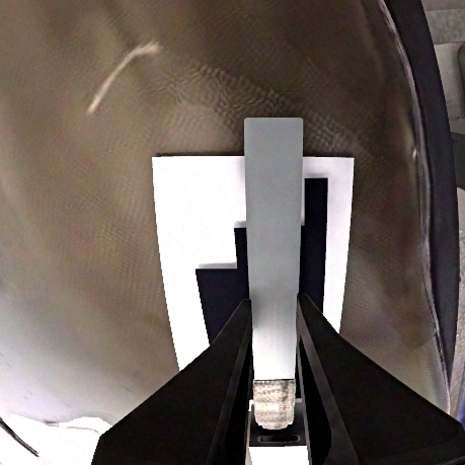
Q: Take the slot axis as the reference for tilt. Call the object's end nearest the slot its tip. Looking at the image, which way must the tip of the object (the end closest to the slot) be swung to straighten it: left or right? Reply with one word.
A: right
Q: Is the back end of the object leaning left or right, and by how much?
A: Right, 1.7°
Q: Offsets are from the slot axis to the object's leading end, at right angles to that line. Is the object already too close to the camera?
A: Yes
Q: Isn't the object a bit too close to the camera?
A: Yes
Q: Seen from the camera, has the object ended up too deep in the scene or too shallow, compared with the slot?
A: Too shallow
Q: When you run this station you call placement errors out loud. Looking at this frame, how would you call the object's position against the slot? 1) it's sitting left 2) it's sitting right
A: 1
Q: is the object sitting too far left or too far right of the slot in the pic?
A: too far left
